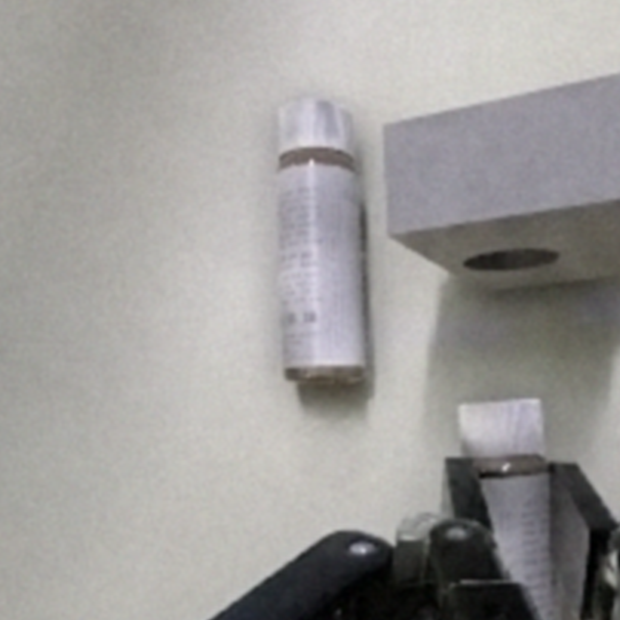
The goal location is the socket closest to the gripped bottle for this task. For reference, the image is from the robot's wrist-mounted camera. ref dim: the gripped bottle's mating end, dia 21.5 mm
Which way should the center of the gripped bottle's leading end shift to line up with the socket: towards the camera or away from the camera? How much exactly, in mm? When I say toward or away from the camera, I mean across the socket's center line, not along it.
Can't tell exactly from this view: somewhere between 19.0 mm towards and 3.0 mm towards. I'd look again from closer, or from another side.

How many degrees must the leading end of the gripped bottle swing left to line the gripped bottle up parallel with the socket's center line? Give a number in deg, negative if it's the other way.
-1

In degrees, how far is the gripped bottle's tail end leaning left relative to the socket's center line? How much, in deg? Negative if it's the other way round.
-1

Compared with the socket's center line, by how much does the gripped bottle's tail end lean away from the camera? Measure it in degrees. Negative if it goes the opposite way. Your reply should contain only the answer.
-1

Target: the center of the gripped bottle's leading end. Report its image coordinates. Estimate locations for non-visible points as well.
(499, 402)

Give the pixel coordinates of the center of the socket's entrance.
(511, 260)

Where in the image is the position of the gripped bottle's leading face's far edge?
(499, 403)

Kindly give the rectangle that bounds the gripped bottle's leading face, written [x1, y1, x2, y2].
[458, 399, 540, 405]

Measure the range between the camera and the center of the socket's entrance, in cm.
17.2 cm

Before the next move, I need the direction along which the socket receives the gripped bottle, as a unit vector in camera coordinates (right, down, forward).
[-0.05, -1.00, -0.02]

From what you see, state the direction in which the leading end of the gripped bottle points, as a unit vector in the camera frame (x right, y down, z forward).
[-0.07, -1.00, 0.01]

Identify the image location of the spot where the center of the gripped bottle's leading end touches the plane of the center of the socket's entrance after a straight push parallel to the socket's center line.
(492, 268)

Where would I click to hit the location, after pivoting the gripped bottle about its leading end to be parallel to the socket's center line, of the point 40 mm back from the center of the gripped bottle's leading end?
(506, 556)

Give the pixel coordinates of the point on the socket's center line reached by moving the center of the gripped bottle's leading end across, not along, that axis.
(518, 401)

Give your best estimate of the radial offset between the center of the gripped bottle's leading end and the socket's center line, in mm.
8.4 mm
